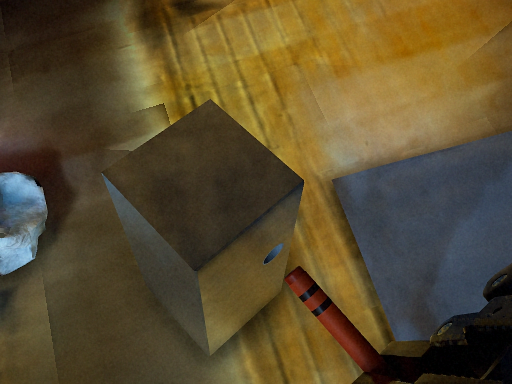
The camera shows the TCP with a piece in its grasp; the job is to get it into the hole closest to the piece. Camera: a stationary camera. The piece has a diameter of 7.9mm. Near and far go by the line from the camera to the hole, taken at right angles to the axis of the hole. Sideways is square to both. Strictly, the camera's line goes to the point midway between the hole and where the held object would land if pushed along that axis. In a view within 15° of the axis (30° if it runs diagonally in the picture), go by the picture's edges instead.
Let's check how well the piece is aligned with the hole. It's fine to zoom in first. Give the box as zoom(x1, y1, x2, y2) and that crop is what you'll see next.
zoom(230, 230, 370, 370)
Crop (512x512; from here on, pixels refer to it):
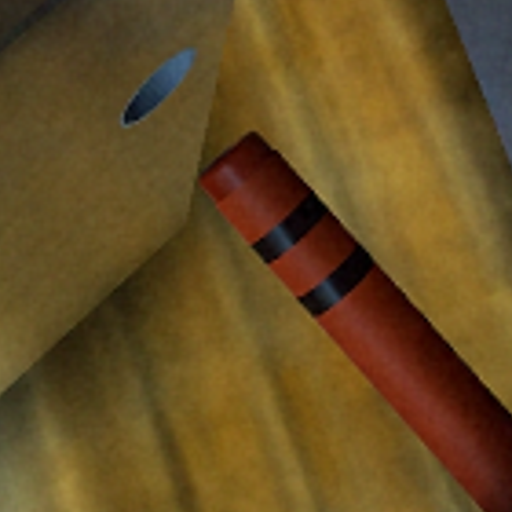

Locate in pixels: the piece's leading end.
(224, 153)

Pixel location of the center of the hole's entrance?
(158, 87)

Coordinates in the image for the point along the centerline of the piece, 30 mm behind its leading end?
(439, 397)

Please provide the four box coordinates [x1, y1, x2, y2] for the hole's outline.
[123, 51, 192, 123]

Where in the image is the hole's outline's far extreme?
(166, 96)

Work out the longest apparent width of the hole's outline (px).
96 px

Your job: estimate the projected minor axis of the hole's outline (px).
24 px

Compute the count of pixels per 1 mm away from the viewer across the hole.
2.6

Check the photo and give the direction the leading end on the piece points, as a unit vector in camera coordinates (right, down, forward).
[-0.66, -0.74, 0.11]

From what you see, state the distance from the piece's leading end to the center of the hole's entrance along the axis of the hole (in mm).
9.1 mm

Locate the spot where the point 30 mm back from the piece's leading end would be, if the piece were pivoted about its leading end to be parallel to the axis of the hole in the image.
(463, 384)

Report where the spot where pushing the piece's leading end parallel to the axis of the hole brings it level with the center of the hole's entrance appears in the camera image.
(156, 88)

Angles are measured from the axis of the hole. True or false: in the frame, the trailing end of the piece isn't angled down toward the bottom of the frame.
False

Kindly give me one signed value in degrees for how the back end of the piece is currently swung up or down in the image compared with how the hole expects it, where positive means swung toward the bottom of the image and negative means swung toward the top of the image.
+5°

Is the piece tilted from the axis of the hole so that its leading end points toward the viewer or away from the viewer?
toward

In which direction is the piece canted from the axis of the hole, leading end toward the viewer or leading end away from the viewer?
toward
